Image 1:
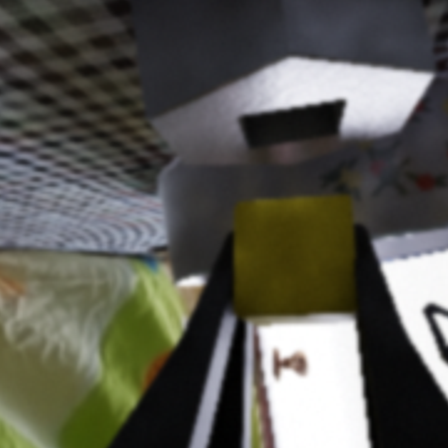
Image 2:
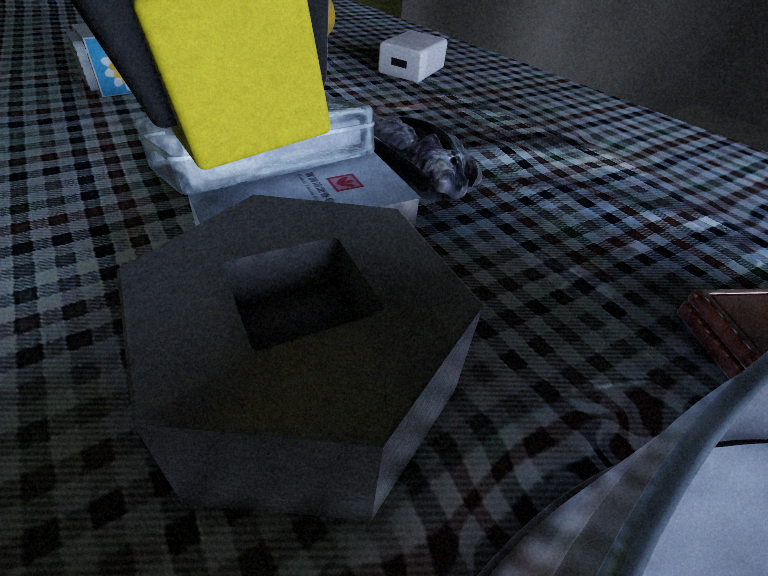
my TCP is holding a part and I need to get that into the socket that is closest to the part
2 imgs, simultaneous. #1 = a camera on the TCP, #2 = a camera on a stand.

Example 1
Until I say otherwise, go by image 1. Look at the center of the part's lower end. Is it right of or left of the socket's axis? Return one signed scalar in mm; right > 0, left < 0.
-3
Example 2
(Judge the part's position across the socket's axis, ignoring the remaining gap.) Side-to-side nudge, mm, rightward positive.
3 mm
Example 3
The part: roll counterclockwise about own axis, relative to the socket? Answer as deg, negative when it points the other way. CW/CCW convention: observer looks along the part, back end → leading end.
5
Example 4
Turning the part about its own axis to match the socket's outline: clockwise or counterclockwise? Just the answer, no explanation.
Clockwise
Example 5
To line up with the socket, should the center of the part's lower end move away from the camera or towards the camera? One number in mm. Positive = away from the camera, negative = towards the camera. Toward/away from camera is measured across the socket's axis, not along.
18
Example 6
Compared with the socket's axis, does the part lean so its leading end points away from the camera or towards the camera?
Away
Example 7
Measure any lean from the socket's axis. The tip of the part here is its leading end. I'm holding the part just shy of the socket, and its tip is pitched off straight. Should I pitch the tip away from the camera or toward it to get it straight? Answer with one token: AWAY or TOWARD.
TOWARD
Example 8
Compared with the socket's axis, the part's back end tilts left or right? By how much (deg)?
Left, 7°
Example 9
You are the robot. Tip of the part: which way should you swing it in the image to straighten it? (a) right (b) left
b
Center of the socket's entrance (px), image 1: (292, 126)
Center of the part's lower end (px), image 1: (297, 213)
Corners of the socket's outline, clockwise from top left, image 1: (236, 116), (347, 98), (338, 134), (248, 149)
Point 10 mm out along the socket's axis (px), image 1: (298, 158)
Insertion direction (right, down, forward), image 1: [-0.16, -0.98, 0.13]
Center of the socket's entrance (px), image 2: (300, 285)
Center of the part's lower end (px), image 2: (250, 135)
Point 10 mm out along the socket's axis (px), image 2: (298, 252)
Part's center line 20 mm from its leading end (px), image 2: (218, 28)
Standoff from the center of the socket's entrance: 30 mm
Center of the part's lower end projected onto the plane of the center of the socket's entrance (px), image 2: (265, 244)
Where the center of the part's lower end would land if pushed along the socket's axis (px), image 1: (279, 104)
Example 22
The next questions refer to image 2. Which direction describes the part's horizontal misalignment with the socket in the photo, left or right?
Left
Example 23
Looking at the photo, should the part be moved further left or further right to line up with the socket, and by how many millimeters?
Further right, 8 mm
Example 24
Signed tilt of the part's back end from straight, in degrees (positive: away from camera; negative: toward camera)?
+7°
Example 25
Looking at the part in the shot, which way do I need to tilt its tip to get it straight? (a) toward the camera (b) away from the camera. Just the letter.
b
